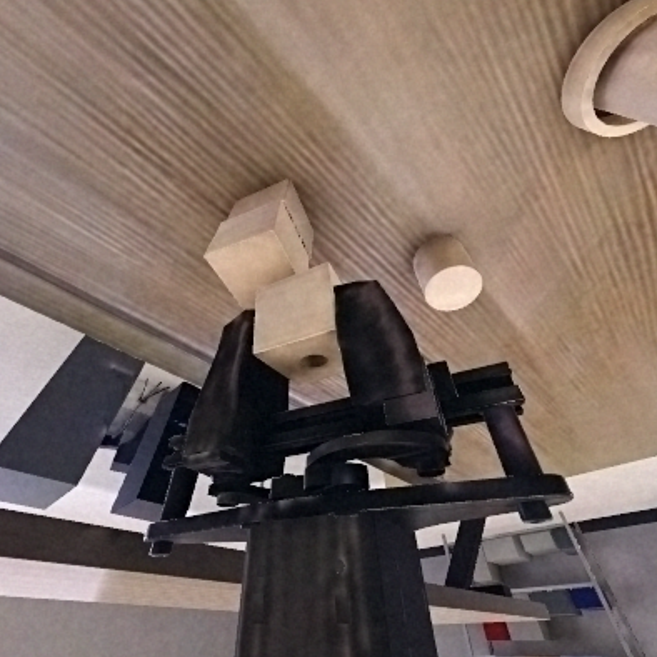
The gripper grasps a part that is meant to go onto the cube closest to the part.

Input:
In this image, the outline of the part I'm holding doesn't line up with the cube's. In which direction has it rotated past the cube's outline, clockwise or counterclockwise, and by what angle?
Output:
Counterclockwise, 3.4°.

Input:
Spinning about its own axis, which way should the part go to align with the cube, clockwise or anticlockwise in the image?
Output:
It should go clockwise.

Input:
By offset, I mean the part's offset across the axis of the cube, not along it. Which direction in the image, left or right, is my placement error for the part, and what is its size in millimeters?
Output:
Right, 21 mm

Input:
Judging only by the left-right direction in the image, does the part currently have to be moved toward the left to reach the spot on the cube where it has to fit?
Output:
Yes

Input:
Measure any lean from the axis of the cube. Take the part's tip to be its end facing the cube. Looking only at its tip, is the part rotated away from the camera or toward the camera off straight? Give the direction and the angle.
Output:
Toward the camera, 11.2°

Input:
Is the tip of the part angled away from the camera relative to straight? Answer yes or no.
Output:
no

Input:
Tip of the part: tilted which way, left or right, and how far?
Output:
7.0° to the left
